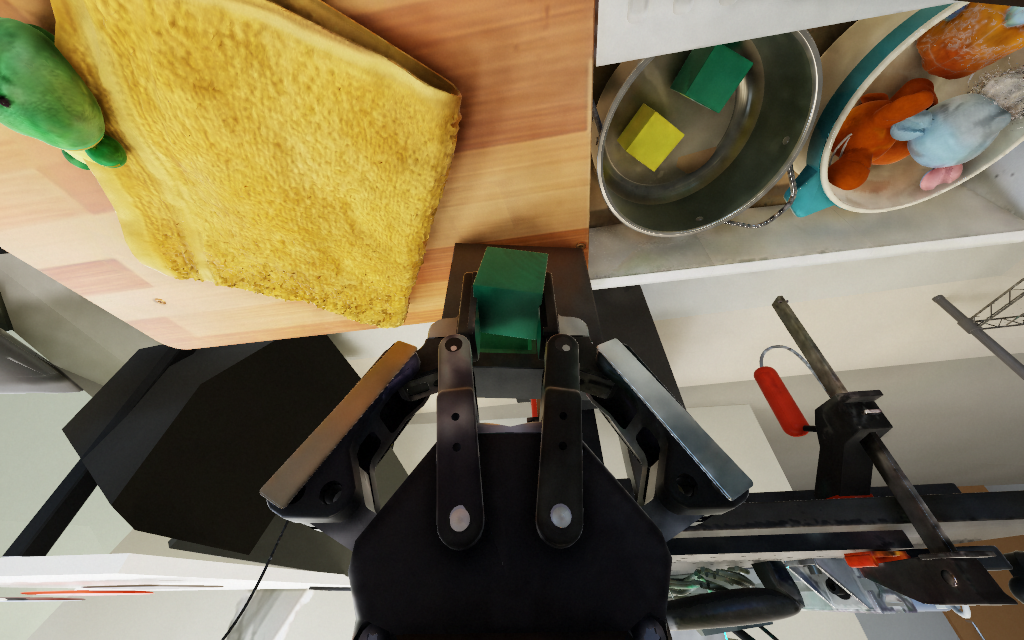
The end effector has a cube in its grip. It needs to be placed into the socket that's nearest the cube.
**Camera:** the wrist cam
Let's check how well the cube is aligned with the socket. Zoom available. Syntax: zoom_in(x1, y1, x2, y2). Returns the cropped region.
zoom_in(430, 260, 580, 410)
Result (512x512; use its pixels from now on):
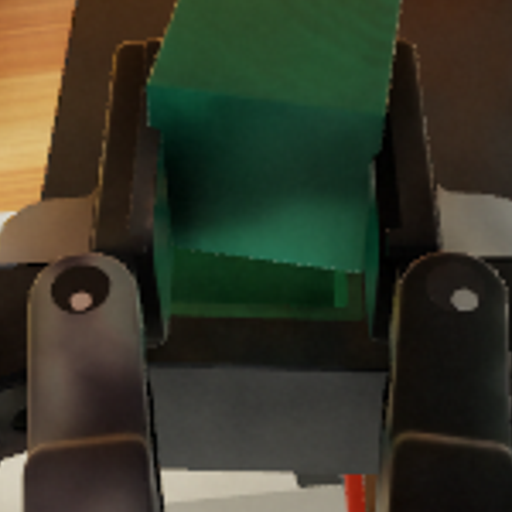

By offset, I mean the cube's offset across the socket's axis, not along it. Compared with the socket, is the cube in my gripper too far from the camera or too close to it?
It's too close to the camera.

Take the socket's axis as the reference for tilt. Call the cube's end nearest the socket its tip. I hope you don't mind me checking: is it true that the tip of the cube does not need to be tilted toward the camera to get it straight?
Yes

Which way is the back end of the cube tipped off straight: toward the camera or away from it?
The back end is tipped away from the camera.

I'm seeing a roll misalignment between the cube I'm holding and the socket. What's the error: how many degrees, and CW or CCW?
9° CW

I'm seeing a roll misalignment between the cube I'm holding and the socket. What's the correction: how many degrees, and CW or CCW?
9° CCW

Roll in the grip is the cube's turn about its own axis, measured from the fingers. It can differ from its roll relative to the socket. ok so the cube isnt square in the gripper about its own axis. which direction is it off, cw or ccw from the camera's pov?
cw

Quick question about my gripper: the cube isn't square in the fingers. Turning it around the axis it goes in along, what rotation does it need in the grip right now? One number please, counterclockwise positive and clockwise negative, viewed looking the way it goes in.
10°

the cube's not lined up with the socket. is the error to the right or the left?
to the right

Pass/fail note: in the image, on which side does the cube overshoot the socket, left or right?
Right

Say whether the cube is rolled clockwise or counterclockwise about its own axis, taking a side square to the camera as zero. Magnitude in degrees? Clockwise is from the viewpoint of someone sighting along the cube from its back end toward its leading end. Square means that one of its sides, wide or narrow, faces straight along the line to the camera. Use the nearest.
clockwise, 7°

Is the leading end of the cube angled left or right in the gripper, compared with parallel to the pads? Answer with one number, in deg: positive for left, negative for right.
+2

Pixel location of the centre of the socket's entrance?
(246, 223)

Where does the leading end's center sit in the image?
(274, 187)

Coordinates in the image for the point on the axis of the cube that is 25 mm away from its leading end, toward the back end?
(281, 52)

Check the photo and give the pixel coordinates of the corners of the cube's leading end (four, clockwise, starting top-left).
(197, 109), (382, 134), (363, 276), (154, 246)

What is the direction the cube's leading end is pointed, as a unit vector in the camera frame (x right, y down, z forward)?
[-0.04, 0.69, 0.72]

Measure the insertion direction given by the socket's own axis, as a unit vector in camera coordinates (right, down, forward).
[-0.05, 0.64, 0.77]

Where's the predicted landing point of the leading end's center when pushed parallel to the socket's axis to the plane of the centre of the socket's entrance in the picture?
(269, 253)

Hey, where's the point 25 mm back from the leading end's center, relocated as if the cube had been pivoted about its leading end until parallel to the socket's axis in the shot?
(284, 61)
